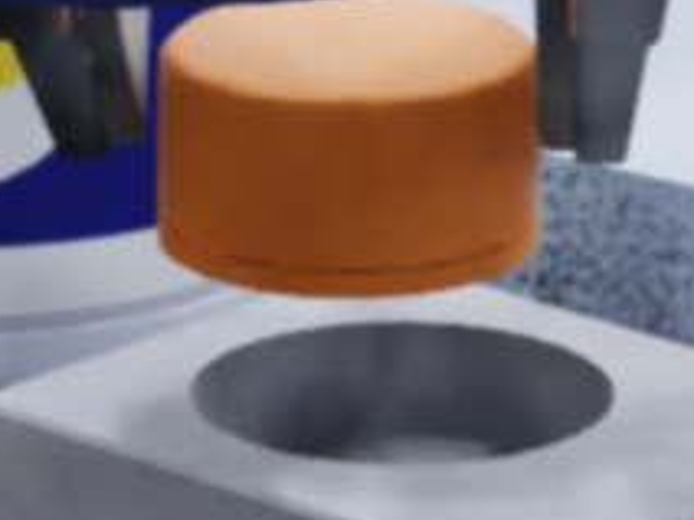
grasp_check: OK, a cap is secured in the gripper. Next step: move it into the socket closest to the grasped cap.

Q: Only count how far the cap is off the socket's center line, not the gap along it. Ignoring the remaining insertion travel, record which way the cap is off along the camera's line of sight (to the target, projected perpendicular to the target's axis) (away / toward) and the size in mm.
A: Away, 2.0 mm

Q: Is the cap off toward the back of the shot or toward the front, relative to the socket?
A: Toward the back
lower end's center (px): (348, 241)
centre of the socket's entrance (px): (402, 391)
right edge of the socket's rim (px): (615, 392)
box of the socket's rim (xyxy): [190, 321, 613, 464]
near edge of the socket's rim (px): (402, 465)
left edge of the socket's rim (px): (189, 390)
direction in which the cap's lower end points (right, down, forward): [0.00, 0.94, 0.33]
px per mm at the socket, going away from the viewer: 4.0

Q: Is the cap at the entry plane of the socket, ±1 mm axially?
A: no
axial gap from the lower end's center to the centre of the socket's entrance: 12.8 mm
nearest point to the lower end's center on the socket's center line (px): (402, 249)
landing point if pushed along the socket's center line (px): (348, 383)
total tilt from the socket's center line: 0°
